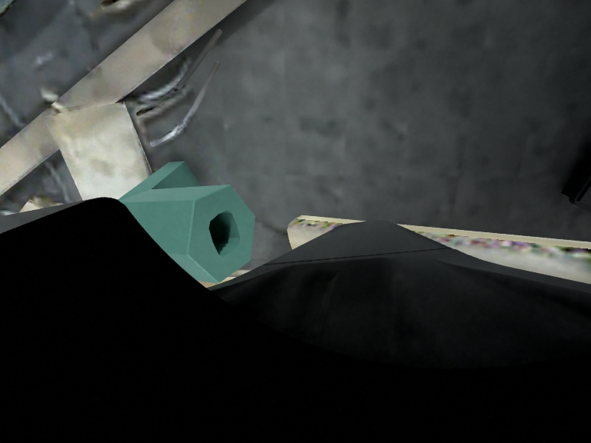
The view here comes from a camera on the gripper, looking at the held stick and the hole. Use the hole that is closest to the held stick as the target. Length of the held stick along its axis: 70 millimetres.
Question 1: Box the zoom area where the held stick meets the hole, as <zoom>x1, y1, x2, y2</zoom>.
<zoom>200, 150, 360, 310</zoom>
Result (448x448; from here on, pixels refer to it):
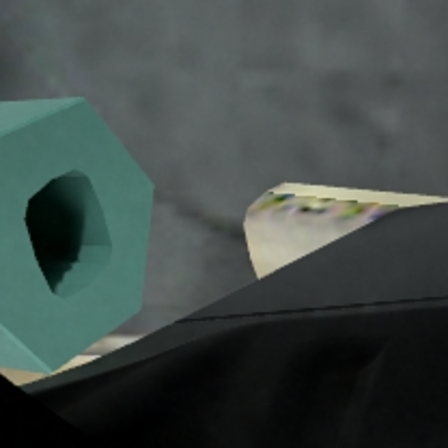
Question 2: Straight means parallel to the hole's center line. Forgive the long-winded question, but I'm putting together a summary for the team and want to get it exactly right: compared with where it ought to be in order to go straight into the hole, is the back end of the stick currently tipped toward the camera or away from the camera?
Toward
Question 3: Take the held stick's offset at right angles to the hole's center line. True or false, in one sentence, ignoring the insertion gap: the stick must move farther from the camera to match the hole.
False, it must not move farther from the camera.
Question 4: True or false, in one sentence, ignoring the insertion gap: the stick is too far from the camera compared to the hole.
True, it is too far from the camera.
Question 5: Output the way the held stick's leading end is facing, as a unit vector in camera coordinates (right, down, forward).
[-0.73, -0.08, 0.68]
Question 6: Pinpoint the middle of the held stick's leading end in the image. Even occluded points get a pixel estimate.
(269, 236)
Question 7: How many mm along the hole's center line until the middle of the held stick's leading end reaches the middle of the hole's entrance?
21 mm
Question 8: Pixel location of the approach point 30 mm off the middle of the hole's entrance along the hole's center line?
(299, 242)
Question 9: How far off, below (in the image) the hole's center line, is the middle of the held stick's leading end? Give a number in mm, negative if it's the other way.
0
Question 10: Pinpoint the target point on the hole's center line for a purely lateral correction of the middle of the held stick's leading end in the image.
(225, 239)
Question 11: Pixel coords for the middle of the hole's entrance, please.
(70, 233)
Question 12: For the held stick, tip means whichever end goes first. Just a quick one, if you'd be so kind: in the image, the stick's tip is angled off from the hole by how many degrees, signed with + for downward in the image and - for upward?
-4°
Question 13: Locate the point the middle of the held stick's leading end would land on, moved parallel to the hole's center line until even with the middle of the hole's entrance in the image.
(118, 231)
